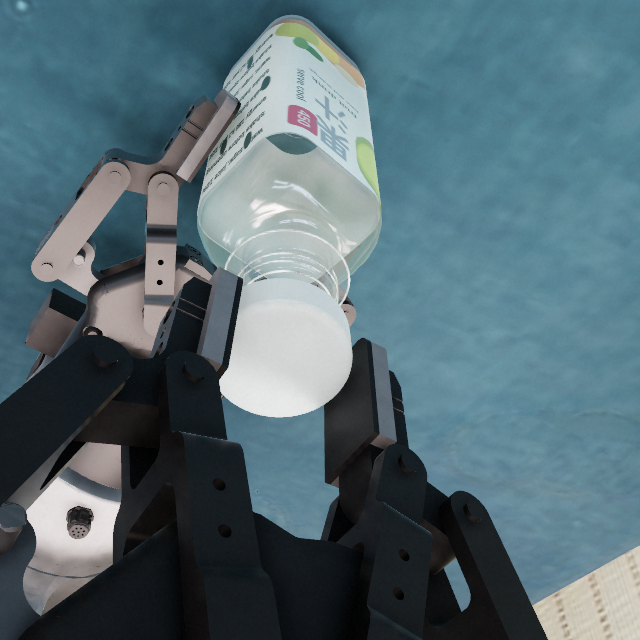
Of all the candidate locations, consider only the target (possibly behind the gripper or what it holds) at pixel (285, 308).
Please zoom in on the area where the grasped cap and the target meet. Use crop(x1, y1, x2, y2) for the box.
crop(70, 140, 460, 530)
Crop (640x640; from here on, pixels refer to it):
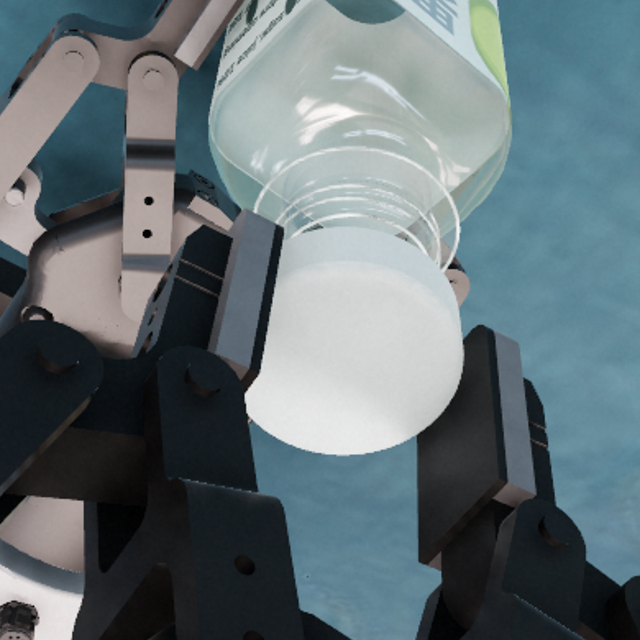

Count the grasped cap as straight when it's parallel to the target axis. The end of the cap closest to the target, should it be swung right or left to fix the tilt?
It should be swung right.

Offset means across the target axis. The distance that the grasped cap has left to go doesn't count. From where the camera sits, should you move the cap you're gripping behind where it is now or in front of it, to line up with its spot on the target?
Behind

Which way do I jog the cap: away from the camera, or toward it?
away

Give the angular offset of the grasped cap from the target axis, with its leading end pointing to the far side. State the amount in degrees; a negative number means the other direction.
+10

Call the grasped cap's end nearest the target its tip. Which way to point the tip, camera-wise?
Toward the camera.
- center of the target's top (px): (354, 275)
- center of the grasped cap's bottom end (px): (344, 326)
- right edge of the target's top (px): (433, 279)
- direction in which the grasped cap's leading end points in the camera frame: [-0.06, -0.54, 0.84]
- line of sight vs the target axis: 41°
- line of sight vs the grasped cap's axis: 34°
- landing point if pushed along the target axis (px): (351, 197)
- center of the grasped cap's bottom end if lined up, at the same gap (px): (348, 406)
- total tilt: 10°
